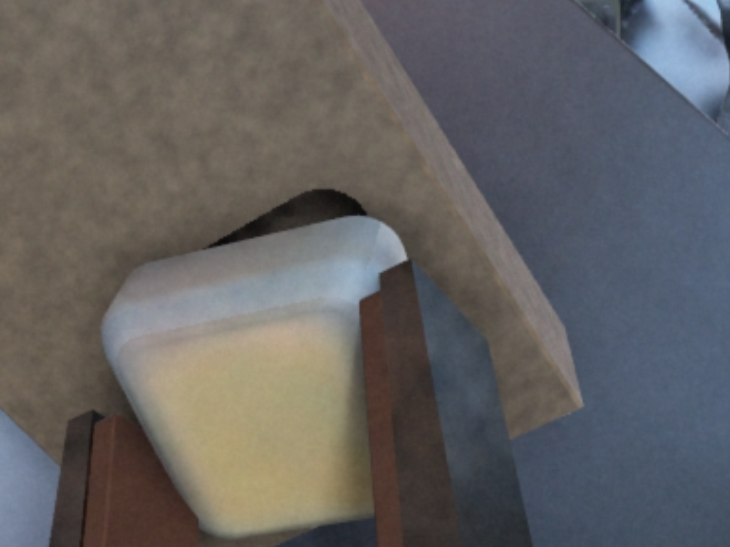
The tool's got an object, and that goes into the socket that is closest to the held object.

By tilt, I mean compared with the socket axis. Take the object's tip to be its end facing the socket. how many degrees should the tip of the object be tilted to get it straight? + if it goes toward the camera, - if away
+2°
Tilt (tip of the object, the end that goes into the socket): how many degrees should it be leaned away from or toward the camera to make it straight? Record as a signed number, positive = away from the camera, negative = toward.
-2°
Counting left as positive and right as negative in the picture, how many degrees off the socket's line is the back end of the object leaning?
8°
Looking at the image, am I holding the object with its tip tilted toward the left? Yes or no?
No
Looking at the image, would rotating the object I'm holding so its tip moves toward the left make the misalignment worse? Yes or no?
No
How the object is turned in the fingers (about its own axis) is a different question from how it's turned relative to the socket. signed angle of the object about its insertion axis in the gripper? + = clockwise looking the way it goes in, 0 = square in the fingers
+14°
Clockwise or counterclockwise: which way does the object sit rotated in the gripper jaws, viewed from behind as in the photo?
Clockwise
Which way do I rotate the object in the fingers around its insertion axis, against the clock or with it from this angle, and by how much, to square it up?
Against the clock, 14°
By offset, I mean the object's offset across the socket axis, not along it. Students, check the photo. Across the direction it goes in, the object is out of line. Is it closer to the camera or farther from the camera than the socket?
Closer
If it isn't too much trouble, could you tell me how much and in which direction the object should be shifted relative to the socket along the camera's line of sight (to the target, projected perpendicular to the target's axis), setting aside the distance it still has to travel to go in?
1.8 mm away from the camera
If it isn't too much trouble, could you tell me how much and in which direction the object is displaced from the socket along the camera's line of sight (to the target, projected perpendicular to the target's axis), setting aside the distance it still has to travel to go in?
1.8 mm toward the camera
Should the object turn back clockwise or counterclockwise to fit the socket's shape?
counterclockwise
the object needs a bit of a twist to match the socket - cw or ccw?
ccw
